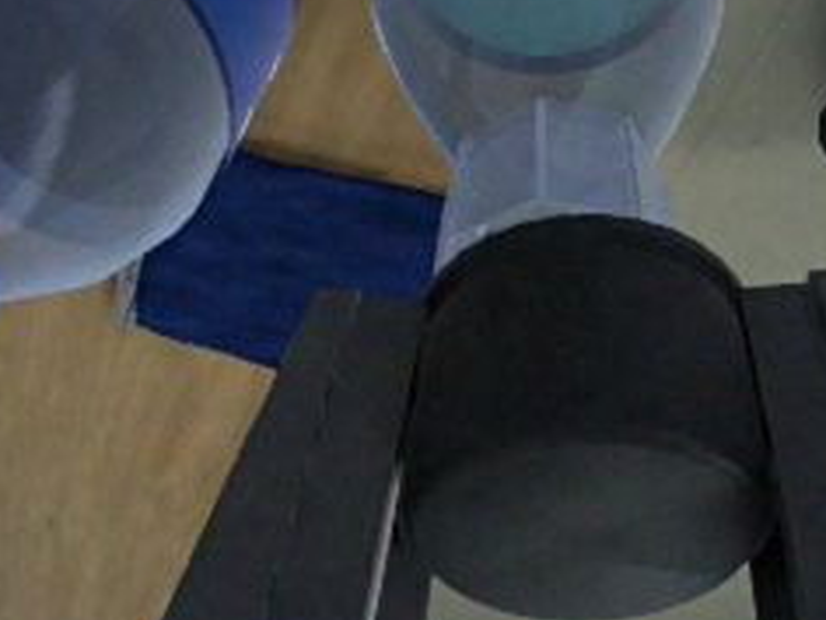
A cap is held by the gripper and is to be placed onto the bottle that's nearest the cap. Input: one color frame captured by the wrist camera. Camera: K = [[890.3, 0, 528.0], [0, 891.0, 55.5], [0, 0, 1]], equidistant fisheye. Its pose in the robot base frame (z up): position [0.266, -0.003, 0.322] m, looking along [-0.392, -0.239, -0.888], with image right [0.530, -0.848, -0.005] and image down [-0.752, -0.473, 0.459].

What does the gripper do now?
Move the cap 2.9 mm left and 1.8 mm to the far side. Then push it straight on.

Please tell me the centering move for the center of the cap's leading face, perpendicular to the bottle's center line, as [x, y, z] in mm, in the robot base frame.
[-3.2, 1.4, 0.0]

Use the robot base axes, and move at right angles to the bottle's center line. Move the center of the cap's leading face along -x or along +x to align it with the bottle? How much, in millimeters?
3.2 mm -x

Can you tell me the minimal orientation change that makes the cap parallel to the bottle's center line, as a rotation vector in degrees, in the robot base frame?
[1, 0, 0]

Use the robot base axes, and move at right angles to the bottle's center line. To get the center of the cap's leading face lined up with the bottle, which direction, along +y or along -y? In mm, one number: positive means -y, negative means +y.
-1.4

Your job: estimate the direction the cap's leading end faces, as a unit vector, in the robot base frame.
[0.00, -0.02, -1.00]

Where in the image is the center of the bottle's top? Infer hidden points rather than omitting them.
[555, 301]

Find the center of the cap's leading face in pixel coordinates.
[583, 349]

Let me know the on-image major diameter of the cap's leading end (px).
342

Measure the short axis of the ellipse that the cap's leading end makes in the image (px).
237

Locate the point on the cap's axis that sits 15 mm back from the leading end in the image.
[586, 455]

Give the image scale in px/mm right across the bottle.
8.3

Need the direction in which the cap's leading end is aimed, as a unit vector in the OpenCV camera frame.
[0.02, -0.45, 0.89]

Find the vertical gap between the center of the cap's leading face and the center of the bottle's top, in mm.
10.0

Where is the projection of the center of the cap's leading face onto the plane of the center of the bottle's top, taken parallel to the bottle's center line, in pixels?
[579, 289]
